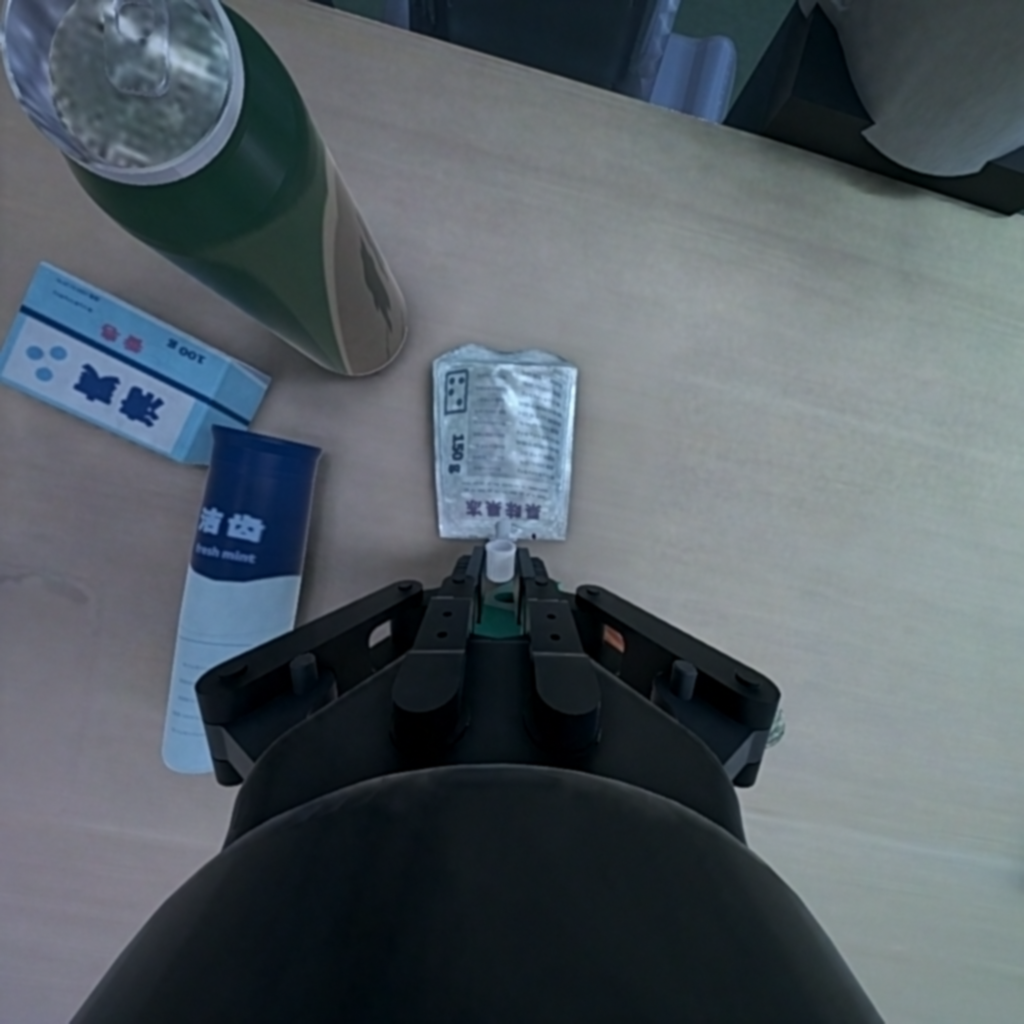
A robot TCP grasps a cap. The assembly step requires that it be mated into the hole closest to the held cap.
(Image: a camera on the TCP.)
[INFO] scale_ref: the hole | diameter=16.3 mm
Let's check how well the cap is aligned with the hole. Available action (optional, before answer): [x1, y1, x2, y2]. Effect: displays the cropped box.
[450, 510, 550, 610]
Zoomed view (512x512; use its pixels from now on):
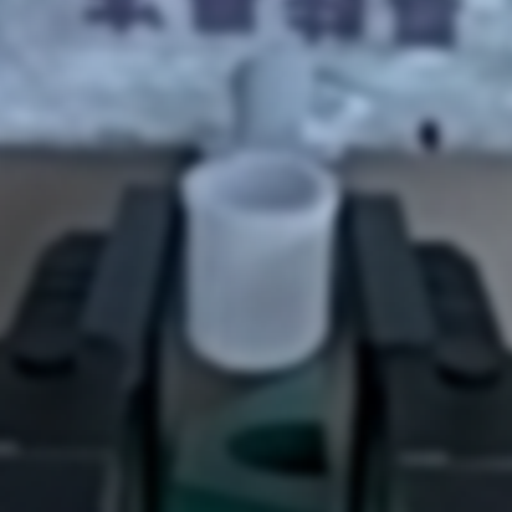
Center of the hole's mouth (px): (306, 447)
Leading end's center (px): (255, 339)
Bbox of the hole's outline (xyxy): [224, 420, 388, 478]
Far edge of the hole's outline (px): (305, 420)
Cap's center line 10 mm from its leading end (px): (258, 249)
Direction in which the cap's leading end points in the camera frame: [-0.04, 0.95, 0.32]
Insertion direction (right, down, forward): [-0.03, 1.00, 0.07]
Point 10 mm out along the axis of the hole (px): (309, 350)

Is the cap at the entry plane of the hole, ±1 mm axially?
No
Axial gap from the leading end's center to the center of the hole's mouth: 11.0 mm
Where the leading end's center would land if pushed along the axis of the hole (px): (251, 447)
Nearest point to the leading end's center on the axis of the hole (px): (309, 340)

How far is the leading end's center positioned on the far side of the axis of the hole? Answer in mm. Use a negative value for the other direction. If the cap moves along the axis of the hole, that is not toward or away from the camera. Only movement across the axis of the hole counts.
-0.3

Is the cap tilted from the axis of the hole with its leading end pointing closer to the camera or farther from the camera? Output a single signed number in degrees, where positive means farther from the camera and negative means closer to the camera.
15
